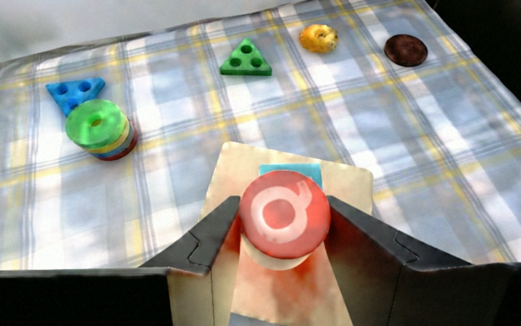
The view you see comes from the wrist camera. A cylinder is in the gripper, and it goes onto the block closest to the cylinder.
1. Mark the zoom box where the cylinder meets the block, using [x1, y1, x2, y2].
[70, 26, 370, 326]
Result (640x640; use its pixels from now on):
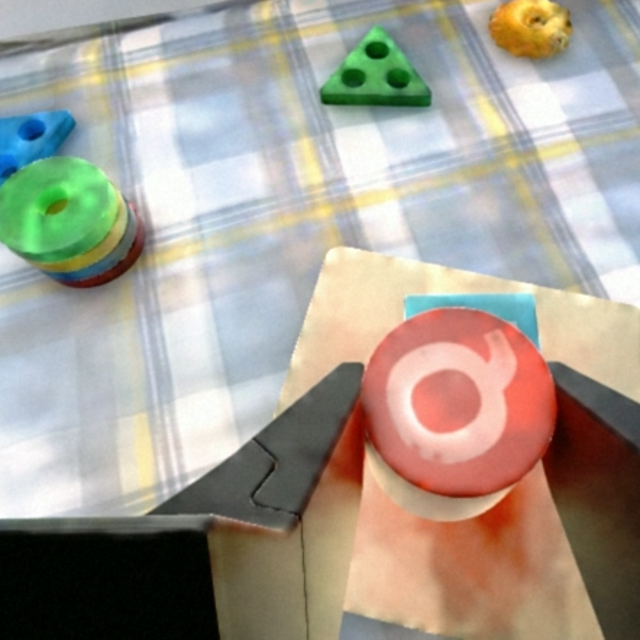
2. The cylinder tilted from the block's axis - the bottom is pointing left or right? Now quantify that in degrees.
left, 1.1°
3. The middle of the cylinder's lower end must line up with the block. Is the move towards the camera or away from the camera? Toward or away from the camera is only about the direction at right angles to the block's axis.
away
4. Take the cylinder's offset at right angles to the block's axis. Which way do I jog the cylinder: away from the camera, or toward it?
away
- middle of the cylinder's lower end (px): x=443, y=439
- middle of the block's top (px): x=474, y=354
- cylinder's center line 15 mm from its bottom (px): x=451, y=418
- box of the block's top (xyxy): [403, 290, 551, 424]
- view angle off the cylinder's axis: 14.5°
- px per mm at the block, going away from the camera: 4.4
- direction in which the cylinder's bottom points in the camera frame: [-0.04, 0.45, 0.89]
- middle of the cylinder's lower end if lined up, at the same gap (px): x=475, y=349
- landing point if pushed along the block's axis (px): x=442, y=442
